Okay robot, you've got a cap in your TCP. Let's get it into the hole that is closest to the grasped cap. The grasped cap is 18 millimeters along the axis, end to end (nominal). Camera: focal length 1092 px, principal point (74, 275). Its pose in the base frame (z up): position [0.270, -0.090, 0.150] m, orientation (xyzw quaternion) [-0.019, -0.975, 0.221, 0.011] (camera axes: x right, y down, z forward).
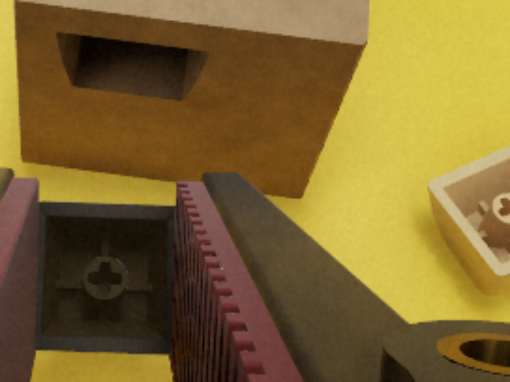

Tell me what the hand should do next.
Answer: Tilt the cap's back end 7° left and 12° closer to the camera, pivoting on its leading end. Then slide it straight in.
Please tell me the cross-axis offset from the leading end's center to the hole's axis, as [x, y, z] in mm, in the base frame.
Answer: [-0.2, 0.0, 0.2]
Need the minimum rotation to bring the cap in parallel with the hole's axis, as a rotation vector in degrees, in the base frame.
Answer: [12, -2, -6]
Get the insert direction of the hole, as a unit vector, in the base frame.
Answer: [-0.18, -0.98, 0.00]
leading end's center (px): (106, 213)
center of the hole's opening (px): (130, 68)
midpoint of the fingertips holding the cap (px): (104, 272)
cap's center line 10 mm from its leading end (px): (103, 291)
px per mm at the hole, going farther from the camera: 4.6
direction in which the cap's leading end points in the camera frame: [0.03, -0.97, 0.24]
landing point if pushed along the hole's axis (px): (128, 69)
